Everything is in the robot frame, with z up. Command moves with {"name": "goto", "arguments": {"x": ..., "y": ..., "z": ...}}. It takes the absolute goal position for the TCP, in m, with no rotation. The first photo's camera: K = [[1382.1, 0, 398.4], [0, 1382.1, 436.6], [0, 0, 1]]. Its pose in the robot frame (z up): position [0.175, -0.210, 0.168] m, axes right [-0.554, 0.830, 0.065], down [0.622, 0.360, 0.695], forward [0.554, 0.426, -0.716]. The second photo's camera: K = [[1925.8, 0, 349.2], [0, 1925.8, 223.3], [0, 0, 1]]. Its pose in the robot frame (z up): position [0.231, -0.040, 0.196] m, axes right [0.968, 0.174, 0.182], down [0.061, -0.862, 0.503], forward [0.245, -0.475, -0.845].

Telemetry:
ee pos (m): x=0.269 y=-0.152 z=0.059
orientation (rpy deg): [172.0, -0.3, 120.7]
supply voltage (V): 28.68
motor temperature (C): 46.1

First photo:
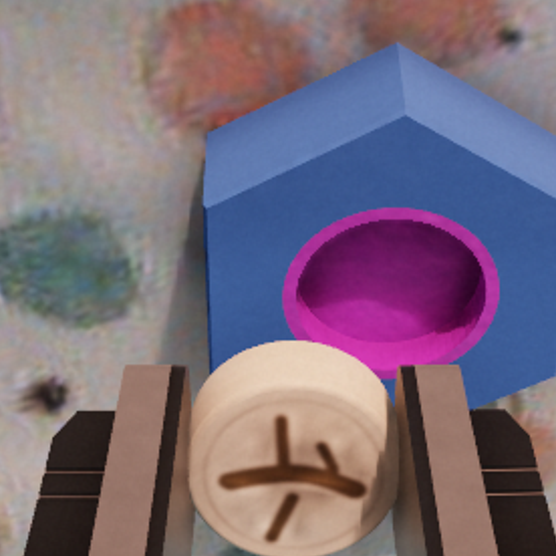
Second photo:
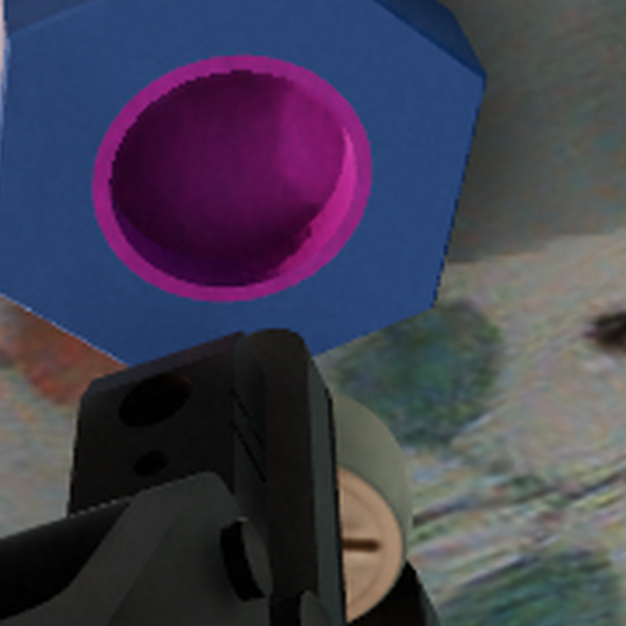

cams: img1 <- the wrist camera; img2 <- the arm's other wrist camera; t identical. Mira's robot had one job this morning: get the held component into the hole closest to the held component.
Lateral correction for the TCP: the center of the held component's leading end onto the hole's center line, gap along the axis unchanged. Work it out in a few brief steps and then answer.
Now at x=0.269 y=-0.152 z=0.059
Move by x=-0.003 y=0.015 z=0.000
x: 0.269 - 0.003 = 0.266
y: -0.152 + 0.015 = -0.137
z: 0.059 + 0.000 = 0.059
Final answer: {"name": "goto", "arguments": {"x": 0.266, "y": -0.137, "z": 0.059}}

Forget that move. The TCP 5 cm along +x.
{"name": "goto", "arguments": {"x": 0.319, "y": -0.152, "z": 0.059}}

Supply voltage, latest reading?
28.68 V
